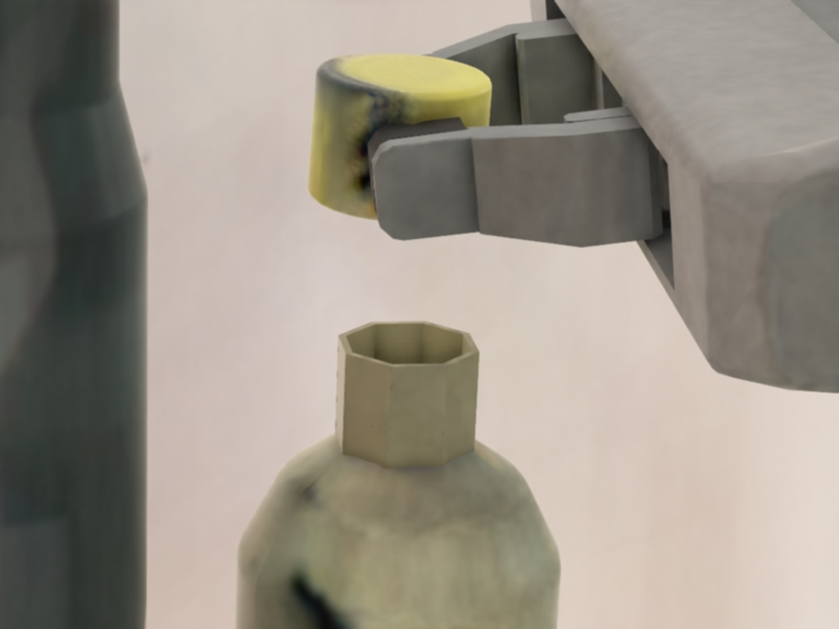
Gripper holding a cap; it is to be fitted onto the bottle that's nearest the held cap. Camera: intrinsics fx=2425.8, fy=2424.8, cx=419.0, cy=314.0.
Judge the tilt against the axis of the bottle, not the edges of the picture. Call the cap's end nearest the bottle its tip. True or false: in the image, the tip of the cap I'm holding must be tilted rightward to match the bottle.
True

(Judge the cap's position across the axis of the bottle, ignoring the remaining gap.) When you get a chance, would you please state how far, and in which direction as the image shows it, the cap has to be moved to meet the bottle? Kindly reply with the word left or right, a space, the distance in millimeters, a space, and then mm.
right 3.7 mm

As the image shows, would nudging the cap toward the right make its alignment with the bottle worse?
No
